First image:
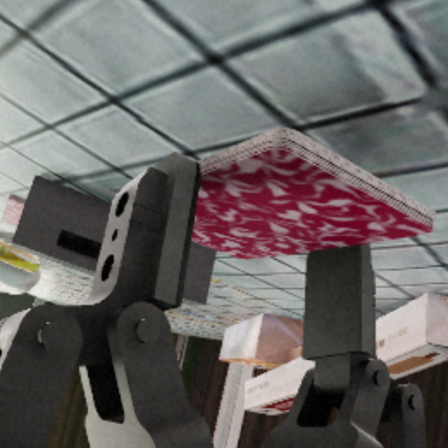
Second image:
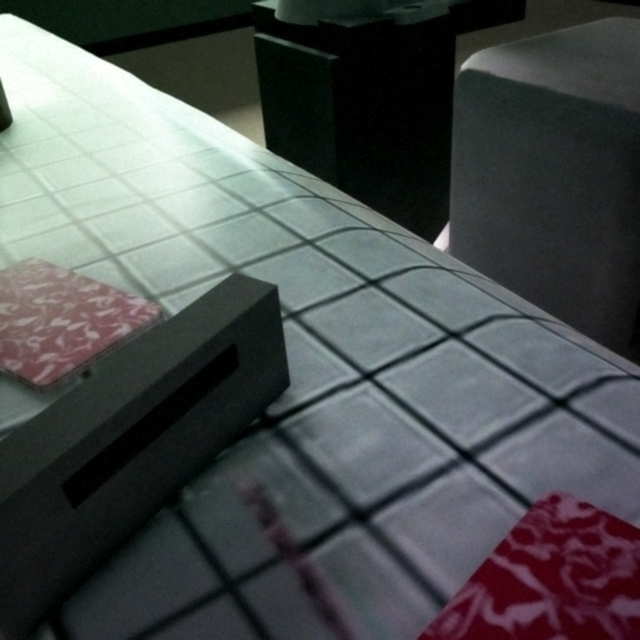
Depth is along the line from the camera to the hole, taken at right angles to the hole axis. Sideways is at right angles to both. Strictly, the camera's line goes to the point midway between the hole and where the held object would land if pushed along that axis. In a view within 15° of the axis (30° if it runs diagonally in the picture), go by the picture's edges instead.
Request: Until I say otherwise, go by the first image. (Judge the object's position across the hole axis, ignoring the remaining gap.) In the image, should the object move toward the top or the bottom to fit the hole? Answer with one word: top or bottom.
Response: top

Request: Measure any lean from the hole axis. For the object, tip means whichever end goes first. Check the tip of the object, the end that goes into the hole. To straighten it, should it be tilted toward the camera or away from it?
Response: Away from it

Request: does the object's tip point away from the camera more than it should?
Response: no

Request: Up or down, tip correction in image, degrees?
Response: Down 7.8°

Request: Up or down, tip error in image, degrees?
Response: Up 7.8°

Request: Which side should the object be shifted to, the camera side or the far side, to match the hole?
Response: The camera side, 2 mm.
